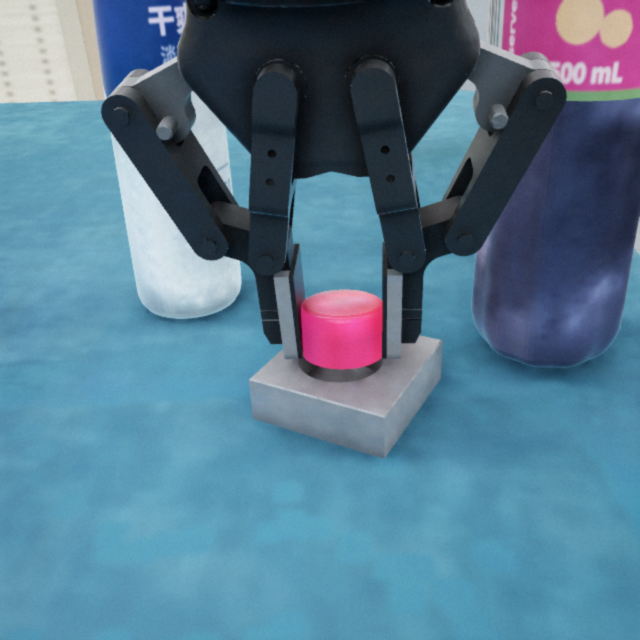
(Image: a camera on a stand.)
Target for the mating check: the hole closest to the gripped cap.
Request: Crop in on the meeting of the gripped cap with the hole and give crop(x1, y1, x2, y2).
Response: crop(270, 260, 450, 440)
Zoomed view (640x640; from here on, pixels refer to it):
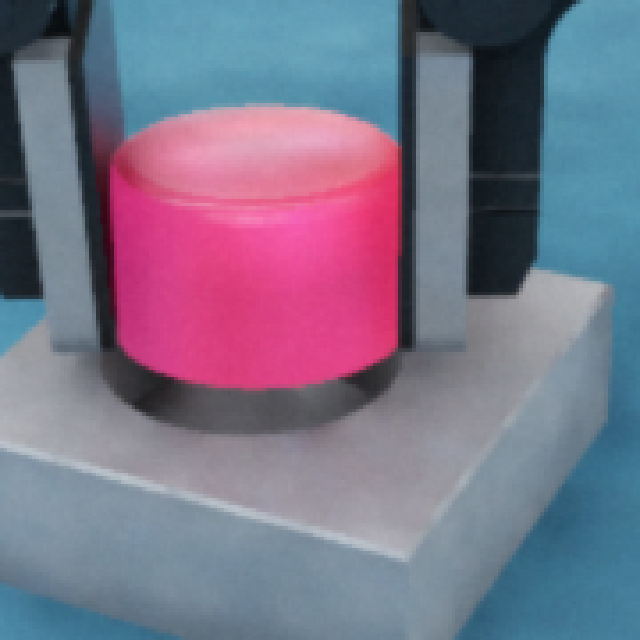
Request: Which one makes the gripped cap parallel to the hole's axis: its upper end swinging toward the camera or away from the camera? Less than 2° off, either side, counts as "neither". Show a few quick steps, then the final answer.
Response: If it were straight, the gripped cap would be seen about 59° from end-on
It's seen about 65° from end-on
Its upper end leans 65 - 59 = 6° away from the camera, so its lower end points toward the camera
So: toward
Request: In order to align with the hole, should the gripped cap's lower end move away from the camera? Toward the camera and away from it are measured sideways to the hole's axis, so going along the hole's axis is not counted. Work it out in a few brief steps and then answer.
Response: Lower end at (260, 324), hole at (250, 350)
Gap along the axis ≈ 4.5 mm
Pushed straight in, it lands at (261, 361)
Its miss has a component of 10.9 px toward the camera
Scale that way ≈ 5.06 px/mm
Offset = 10.9 / 5.06 = 2.2 mm
So: yes
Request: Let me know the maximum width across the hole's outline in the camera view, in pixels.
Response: 306 px
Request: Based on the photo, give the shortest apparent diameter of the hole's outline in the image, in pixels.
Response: 161 px
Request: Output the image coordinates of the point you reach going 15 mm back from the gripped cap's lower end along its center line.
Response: (257, 188)
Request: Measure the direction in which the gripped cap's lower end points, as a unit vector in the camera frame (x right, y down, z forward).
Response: [0.03, 0.93, 0.38]
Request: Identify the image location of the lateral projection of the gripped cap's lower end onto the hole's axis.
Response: (249, 313)
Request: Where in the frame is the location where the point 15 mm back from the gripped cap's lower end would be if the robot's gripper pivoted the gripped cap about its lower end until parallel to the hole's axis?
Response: (257, 195)
